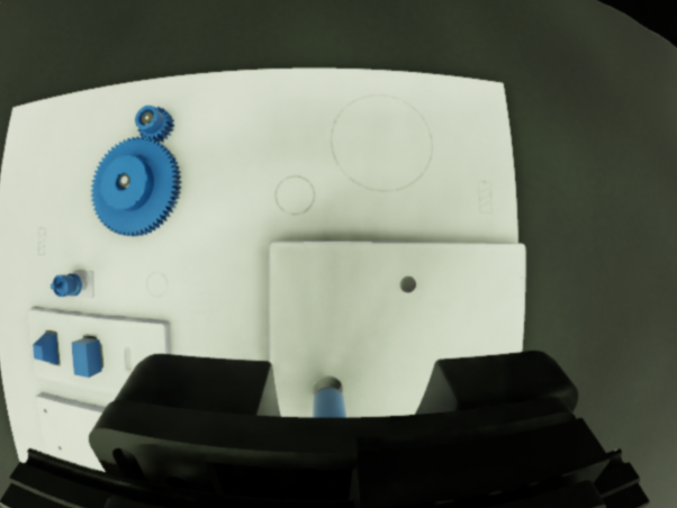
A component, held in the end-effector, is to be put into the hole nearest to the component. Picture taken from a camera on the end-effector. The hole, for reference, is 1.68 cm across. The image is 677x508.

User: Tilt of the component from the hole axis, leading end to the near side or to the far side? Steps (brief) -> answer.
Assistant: If it were straight, the component would be seen about 22° from end-on
It's seen about 28° from end-on
Its tail end leans 28 - 22 = 6° to the far side, so its leading end points to the near side
Final answer: Near side
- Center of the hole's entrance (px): x=327, y=389
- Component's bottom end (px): x=328, y=400
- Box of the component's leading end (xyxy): [312, 386, 344, 413]
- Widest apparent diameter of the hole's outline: 30 px
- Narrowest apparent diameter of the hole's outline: 27 px
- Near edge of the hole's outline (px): x=326, y=375
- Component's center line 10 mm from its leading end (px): x=328, y=409
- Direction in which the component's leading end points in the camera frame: [0.00, -0.06, 1.00]
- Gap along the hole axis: 16.6 mm
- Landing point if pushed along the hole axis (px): x=328, y=389
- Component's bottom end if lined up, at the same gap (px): x=328, y=400
